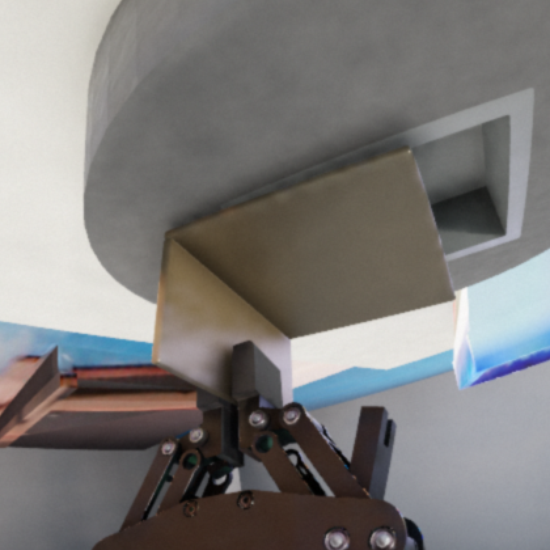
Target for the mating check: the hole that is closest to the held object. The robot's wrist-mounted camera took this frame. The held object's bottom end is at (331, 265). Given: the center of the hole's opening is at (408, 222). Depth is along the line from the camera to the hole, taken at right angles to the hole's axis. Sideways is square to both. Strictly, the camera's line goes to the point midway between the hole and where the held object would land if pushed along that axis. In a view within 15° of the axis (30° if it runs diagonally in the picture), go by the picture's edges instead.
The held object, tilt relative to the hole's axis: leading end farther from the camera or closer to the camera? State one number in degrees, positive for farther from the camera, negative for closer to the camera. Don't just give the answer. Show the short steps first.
If it were straight, the held object would be seen about 68° from end-on
It's seen about 57° from end-on
Its back end leans 68 - 57 = 11° closer to the camera, so its leading end points farther from the camera
So: +11
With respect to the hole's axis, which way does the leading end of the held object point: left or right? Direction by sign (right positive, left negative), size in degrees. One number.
+5
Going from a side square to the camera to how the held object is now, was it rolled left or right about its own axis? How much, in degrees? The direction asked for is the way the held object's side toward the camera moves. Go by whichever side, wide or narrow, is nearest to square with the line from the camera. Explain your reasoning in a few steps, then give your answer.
Across its leading end, its midline runs from (235, 292) to (439, 234)
Square to the camera, that would run from (223, 277) to (439, 253)
So it's rolled about 17° left
So: Left, 17 degrees
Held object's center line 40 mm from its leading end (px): (343, 387)
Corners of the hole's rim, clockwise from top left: (255, 208), (510, 113), (506, 235), (343, 288)
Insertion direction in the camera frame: [-0.12, -0.93, 0.35]
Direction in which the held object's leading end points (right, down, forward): [0.03, -0.88, 0.48]
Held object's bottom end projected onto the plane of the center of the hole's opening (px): (323, 233)
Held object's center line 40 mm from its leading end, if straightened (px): (358, 390)
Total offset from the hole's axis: 29.8 mm
